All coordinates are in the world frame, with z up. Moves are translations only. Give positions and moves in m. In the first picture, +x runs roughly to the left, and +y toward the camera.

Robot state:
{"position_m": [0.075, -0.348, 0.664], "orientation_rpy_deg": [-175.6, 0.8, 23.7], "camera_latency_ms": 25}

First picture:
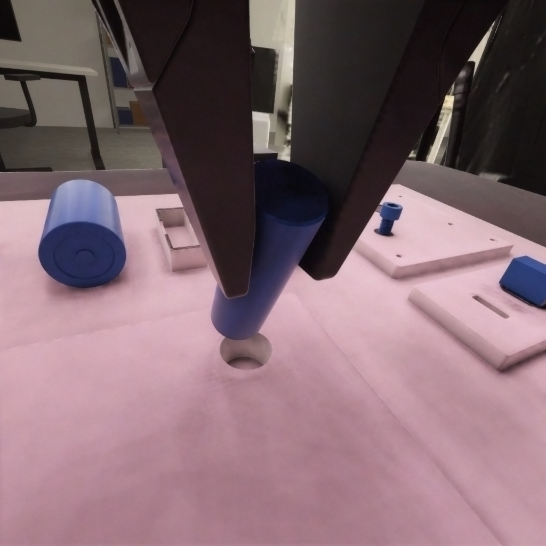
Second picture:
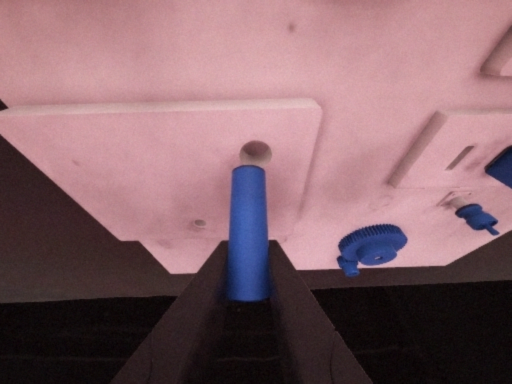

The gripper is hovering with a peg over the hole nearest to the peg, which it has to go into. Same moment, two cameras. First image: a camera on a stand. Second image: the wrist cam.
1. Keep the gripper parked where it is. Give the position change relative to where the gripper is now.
[0.000, 0.000, 0.000]
